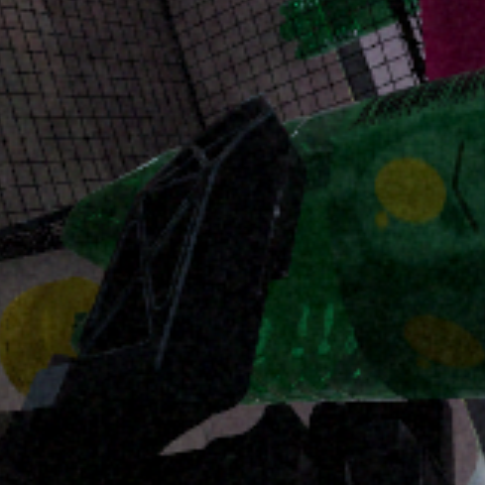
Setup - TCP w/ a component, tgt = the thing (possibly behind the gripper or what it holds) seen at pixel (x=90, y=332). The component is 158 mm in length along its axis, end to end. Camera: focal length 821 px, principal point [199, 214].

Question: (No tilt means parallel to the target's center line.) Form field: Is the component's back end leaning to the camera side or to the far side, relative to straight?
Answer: The back end leans 1.7° to the camera side.
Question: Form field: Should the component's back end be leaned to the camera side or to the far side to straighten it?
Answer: The back end should be leaned 1.7° to the far side.
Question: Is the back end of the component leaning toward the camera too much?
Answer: Yes
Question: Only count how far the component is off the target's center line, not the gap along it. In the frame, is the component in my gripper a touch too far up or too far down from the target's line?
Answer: up
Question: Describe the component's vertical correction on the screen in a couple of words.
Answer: Move it down
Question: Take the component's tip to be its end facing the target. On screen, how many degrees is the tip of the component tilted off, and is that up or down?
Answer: 6.8°, up
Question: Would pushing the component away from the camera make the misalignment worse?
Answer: Yes
